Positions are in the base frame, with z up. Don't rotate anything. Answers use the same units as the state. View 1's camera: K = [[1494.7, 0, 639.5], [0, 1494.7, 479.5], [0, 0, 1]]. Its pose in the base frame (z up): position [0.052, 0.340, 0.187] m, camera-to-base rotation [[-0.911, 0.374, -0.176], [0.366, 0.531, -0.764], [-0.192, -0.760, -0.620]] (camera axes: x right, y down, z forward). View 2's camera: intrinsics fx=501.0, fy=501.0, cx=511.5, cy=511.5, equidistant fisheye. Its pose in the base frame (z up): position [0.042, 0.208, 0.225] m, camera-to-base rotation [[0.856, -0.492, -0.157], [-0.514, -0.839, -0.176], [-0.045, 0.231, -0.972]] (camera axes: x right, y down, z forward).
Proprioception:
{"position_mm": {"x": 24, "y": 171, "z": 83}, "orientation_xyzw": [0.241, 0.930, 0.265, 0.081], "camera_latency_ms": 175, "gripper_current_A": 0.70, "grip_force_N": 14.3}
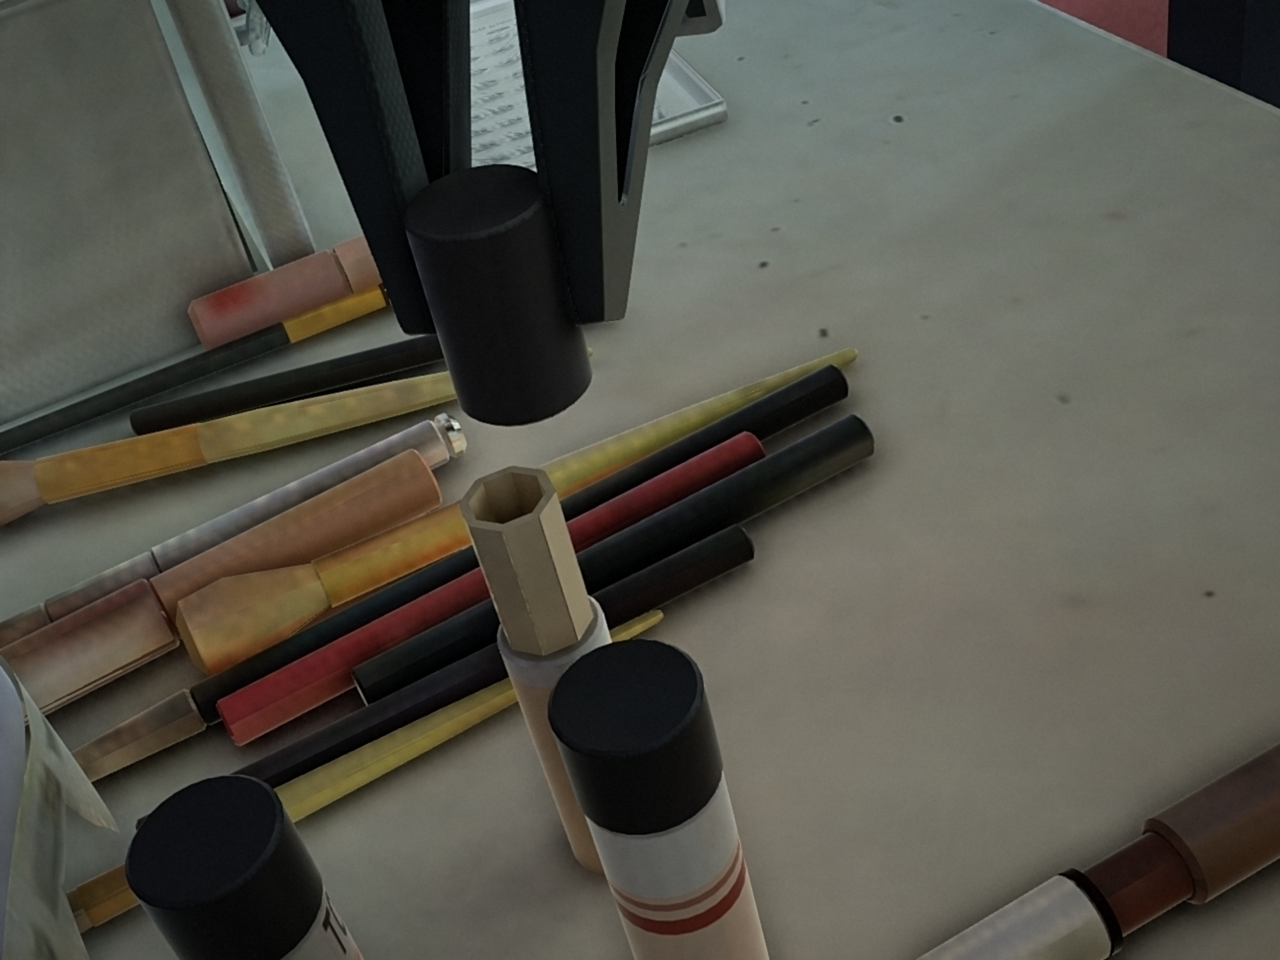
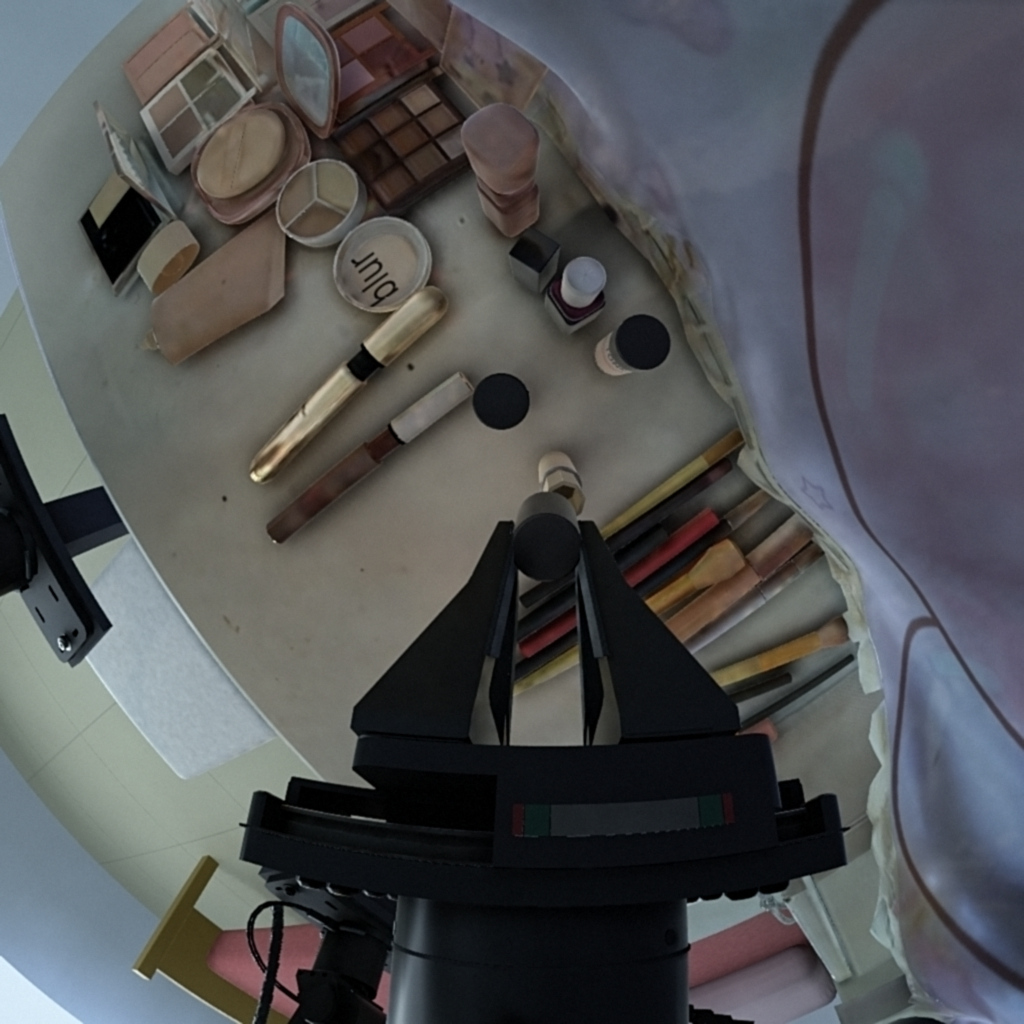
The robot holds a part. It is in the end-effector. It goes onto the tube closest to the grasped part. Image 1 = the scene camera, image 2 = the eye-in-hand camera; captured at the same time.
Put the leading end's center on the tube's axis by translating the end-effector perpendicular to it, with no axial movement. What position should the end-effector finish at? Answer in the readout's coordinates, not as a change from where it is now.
{"x": 31, "y": 170, "z": 83}
